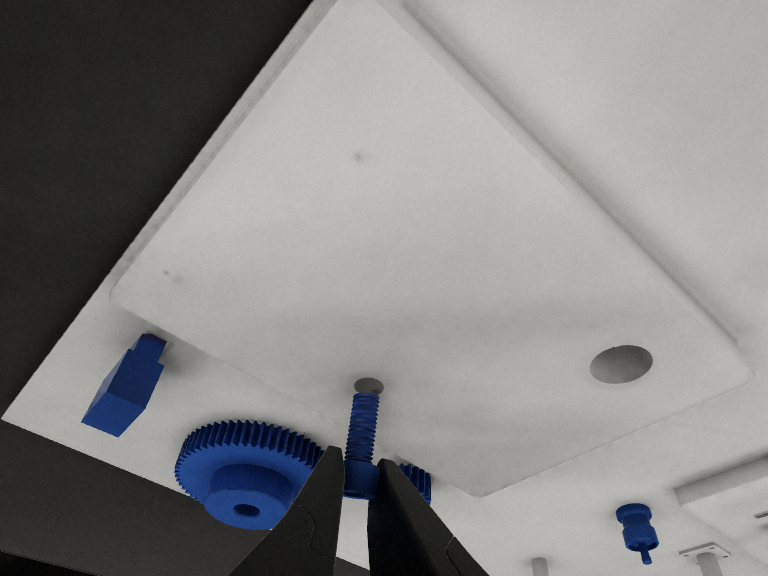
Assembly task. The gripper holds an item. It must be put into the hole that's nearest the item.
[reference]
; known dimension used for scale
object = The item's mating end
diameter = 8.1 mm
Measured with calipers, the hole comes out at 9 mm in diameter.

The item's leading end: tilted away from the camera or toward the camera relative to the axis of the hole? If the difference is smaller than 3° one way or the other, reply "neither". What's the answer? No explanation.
Toward

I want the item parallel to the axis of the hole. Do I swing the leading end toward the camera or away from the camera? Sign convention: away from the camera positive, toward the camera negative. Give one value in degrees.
18

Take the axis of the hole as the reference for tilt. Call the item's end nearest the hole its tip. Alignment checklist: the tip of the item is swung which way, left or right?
right

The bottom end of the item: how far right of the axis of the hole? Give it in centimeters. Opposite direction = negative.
-0.04
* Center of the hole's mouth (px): [369, 387]
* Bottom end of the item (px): [366, 397]
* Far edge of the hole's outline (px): [368, 396]
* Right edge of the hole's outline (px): [383, 388]
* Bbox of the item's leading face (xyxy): [353, 392, 379, 401]
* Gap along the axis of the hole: 0.36 cm
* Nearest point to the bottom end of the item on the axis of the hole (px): [368, 396]
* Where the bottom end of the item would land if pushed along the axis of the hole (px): [367, 387]
